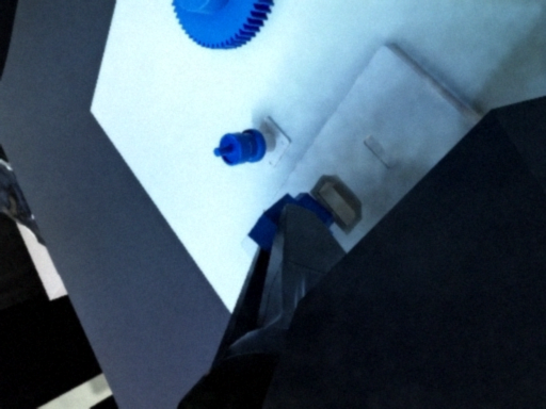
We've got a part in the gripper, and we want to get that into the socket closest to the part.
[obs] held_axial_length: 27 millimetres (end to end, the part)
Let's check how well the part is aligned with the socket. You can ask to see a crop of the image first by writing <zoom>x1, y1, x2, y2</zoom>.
<zoom>240, 150, 360, 270</zoom>
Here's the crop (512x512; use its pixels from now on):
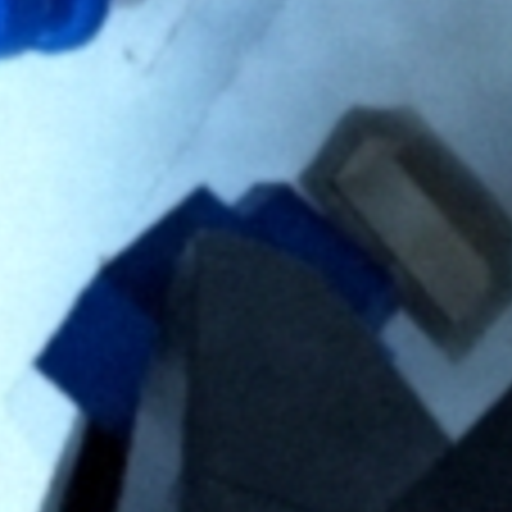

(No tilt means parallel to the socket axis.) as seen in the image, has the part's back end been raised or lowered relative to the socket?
it's been lowered.

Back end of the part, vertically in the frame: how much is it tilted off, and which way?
14°, down

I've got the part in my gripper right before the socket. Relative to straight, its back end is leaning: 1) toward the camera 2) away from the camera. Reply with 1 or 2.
1

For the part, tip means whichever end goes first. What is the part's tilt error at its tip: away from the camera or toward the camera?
The tip is off by 4° away from the camera.
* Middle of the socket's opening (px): (416, 220)
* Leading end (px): (317, 258)
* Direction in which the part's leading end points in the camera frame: [0.50, -0.42, 0.76]
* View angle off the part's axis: 37°
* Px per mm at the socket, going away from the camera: 8.8
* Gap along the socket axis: 15.3 mm
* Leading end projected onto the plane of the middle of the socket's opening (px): (413, 218)
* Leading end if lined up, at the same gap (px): (320, 259)
